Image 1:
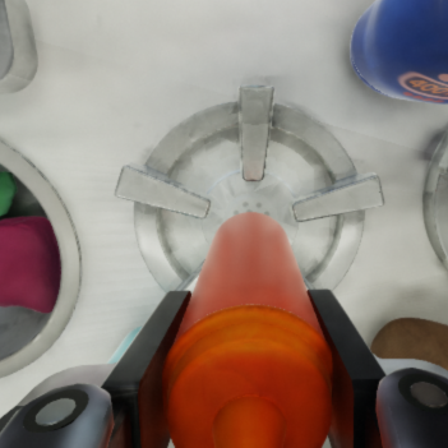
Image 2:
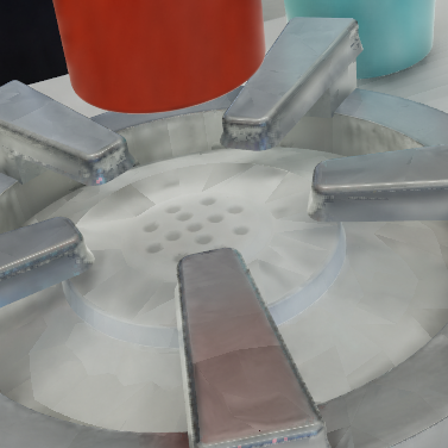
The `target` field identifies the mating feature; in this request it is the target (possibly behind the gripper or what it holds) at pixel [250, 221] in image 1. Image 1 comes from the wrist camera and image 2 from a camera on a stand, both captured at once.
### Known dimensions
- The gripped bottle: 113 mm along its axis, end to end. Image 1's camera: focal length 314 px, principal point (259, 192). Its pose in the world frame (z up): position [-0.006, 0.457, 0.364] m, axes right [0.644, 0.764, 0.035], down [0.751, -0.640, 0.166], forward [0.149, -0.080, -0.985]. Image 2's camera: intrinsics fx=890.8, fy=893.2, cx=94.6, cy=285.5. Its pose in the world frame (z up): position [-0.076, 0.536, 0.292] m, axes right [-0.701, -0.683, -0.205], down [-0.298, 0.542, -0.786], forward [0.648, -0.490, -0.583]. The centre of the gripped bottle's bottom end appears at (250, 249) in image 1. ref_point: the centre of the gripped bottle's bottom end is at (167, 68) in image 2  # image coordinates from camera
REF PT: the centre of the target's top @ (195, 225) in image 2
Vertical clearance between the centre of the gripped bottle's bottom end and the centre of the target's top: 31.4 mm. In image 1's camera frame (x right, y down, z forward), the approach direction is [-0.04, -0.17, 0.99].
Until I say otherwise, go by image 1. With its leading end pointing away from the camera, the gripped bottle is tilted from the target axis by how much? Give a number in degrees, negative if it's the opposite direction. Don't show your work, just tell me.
+1.8

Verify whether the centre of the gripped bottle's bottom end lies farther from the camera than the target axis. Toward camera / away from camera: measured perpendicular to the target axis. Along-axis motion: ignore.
yes

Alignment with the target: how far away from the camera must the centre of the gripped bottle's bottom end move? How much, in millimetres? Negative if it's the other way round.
-5.0

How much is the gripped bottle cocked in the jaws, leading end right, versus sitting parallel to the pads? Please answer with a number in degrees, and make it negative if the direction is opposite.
-0.4

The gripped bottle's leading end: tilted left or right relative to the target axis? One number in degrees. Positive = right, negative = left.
+0.6

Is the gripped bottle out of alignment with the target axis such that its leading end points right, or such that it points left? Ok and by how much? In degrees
0.6° right
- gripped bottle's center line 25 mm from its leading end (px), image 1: (250, 269)
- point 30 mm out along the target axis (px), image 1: (251, 237)
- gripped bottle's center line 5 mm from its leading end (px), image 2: (163, 42)
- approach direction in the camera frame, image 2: [0.21, 0.79, 0.58]
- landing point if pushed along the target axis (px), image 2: (191, 212)
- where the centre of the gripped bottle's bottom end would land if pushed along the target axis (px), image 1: (250, 229)

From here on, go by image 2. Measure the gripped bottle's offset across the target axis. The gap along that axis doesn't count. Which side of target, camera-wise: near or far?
Far.

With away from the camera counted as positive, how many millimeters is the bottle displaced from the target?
5.0 mm
